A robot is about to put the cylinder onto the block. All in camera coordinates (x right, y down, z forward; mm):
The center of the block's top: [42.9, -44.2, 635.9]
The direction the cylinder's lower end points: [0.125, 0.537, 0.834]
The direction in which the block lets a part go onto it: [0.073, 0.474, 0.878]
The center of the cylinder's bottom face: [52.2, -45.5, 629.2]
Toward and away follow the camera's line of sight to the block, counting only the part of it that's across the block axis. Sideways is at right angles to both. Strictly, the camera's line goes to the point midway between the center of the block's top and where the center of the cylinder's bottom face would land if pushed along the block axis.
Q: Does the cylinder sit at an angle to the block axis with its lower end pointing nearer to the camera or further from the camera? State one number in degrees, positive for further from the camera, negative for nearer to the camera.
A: -4

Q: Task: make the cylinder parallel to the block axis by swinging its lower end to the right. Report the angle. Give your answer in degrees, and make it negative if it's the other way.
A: -3

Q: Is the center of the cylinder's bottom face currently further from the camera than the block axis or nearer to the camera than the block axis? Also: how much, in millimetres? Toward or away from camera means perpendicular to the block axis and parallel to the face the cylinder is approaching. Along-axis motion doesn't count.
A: Nearer, 1.9 mm

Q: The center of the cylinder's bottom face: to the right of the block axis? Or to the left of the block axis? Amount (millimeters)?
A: Right, 9.9 mm
